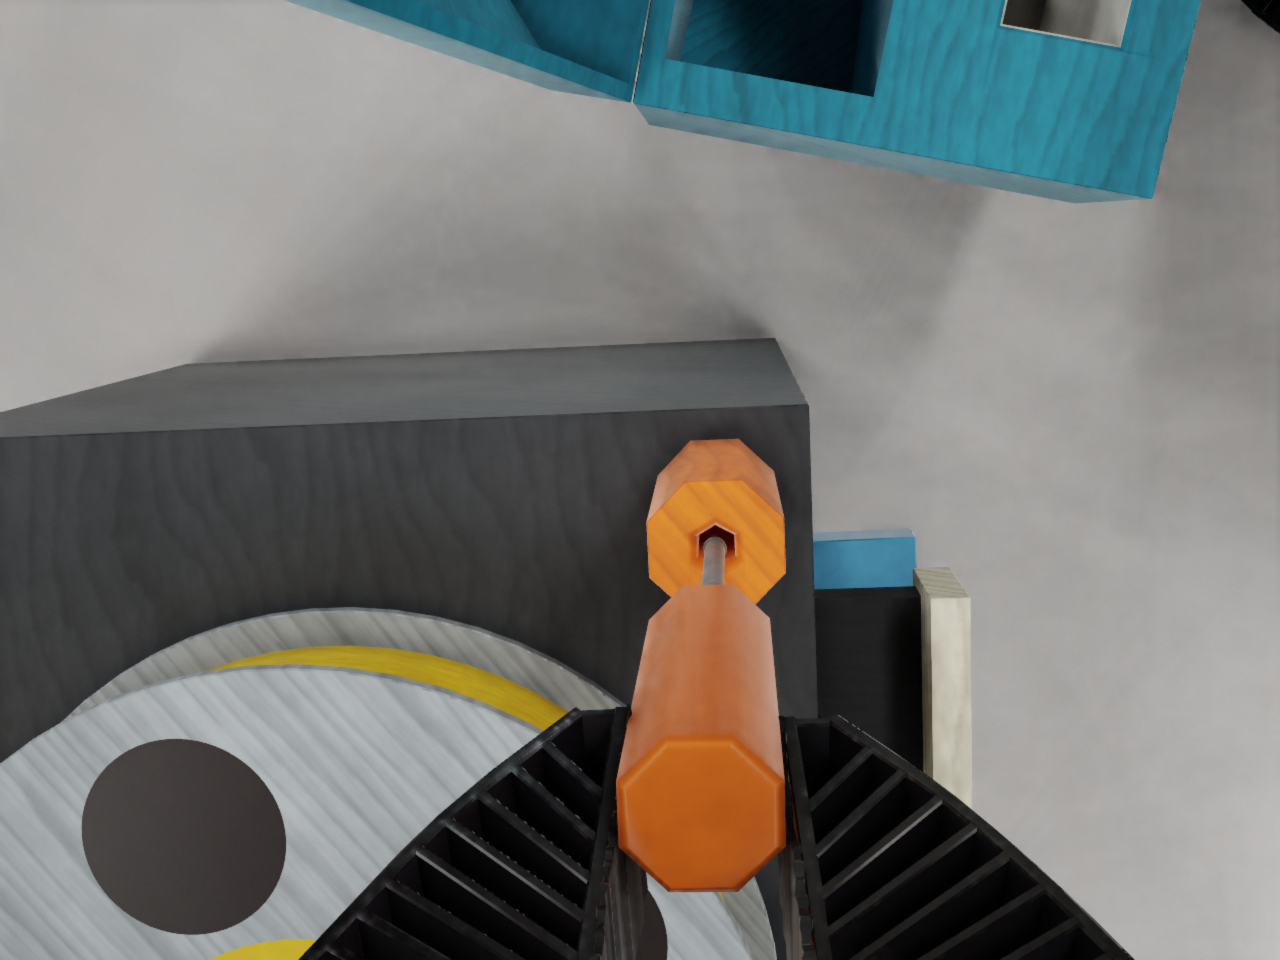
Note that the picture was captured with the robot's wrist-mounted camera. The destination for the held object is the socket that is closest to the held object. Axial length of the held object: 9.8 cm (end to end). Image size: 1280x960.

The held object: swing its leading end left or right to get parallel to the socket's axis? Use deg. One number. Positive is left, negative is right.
1

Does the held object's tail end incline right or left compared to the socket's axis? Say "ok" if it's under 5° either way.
ok

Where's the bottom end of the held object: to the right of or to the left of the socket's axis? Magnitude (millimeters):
0.2 mm left

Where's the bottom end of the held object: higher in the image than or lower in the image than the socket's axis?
higher

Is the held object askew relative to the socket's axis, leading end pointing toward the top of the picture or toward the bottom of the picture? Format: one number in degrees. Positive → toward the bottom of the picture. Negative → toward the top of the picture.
-1

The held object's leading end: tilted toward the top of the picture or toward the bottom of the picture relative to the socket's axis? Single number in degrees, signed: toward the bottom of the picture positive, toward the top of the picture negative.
-1

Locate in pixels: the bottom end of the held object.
[714, 546]

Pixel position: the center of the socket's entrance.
[716, 547]

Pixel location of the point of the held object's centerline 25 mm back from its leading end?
[712, 589]

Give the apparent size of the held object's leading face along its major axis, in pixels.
24

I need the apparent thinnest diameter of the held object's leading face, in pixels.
23

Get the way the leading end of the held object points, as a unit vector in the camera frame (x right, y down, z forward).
[0.06, -0.19, 0.98]

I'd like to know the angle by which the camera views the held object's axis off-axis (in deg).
13

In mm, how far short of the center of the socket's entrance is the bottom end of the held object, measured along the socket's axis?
Can't tell exactly when looking along the axis: probably 0 to 18 mm. A side view would help.

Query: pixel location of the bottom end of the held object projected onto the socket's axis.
[715, 569]

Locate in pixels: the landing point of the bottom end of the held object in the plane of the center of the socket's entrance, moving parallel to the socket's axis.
[715, 526]

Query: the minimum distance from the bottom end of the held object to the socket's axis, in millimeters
3.6
